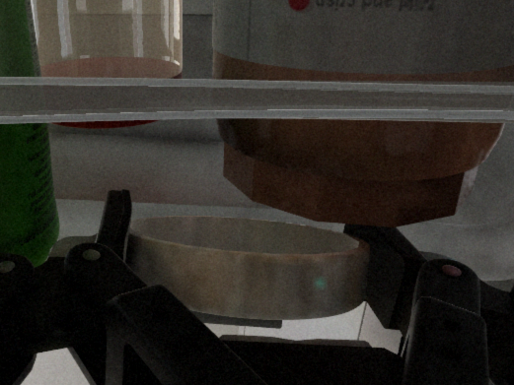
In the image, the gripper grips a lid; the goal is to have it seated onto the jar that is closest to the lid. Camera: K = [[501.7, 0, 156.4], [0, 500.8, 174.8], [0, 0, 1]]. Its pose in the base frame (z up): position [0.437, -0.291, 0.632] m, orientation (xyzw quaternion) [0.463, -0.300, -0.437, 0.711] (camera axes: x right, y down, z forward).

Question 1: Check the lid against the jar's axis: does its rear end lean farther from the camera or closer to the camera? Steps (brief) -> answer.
Leading end at (240, 231)
10 mm back along its center line: (238, 263)
If it were straight, that would be at (239, 258)
The difference has a component of 6.2 px closer to the camera
At about 1.74 px/mm, that's 6.2 / 1.74 = 3.6 mm
Its rear end leans asin(3.6 / 10) = 21° that way, so its leading end points farther from the camera
Answer: Closer
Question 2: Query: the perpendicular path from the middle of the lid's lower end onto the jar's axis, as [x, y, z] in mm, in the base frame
[13.1, -24.0, 0.0]
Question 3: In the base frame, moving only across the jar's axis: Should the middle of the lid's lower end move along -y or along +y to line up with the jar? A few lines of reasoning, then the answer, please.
Move right ≈ 26.6 mm, along [0.66, -0.75, 0.00]
Move farther from the camera ≈ 6.2 mm, along [-0.75, -0.66, 0.00]
y: 26.6 × -0.75 + 6.2 × -0.66 = -24.0 mm
Answer: -y
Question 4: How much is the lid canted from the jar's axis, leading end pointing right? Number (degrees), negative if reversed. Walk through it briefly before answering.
Leading end at (240, 231)
10 mm back along its center line: (238, 263)
If it were straight, that would be at (239, 258)
The difference has a component of 0.8 px right
At about 3.23 px/mm, that's 0.8 / 3.23 = 0.2 mm
Its rear end leans asin(0.2 / 10) = 1° that way, so its leading end points left
Answer: -1
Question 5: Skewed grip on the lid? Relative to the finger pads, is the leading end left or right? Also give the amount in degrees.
0 deg
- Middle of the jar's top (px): (338, 171)
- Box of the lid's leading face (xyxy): [121, 215, 370, 256]
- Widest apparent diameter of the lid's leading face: 249 px
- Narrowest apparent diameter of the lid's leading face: 36 px
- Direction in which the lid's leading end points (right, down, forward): [0.05, -1.00, -0.04]
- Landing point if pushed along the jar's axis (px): (243, 171)
